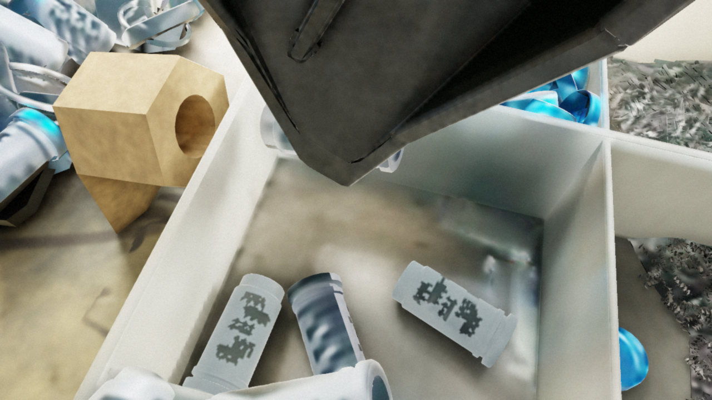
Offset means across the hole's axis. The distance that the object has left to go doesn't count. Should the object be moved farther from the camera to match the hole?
No

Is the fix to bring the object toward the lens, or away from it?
Toward the lens, 1 mm.

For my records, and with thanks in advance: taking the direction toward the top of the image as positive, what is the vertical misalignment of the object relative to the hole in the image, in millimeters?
+2 mm

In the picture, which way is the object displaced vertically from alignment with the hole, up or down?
Up

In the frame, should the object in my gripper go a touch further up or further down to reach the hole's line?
down
